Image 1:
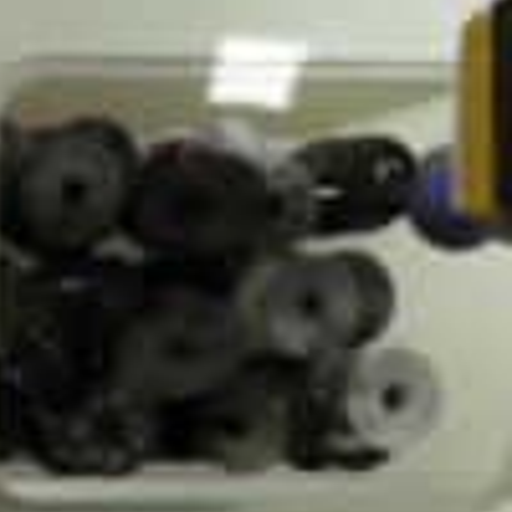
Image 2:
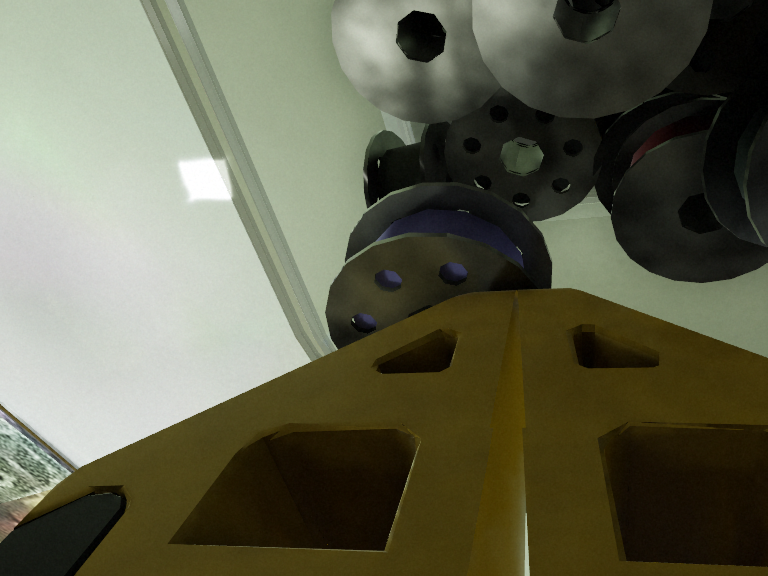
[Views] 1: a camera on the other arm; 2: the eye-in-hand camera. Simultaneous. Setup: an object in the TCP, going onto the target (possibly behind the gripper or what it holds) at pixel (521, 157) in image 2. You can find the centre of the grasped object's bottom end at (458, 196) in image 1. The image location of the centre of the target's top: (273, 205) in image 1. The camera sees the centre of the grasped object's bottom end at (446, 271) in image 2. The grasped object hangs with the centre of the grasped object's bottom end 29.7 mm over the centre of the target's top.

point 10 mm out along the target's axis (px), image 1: (326, 196)
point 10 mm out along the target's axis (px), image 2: (512, 197)
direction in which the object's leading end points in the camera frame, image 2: [0.18, -0.63, 0.76]
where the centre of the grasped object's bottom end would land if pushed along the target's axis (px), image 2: (489, 134)
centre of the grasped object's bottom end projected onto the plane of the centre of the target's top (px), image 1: (289, 223)
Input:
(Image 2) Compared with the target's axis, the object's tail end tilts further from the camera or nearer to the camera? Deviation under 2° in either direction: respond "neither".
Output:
neither
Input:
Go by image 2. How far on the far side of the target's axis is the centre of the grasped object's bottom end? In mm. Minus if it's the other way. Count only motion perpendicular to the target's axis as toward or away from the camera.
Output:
-2.1
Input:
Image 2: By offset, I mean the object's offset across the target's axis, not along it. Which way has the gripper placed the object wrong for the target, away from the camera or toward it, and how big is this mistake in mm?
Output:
Toward the camera, 2.1 mm.
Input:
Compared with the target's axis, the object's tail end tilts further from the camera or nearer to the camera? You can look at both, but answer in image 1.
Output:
nearer
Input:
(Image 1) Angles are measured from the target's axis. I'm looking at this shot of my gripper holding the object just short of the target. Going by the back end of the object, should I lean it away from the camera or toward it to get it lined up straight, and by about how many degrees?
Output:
Away from the camera, 4°
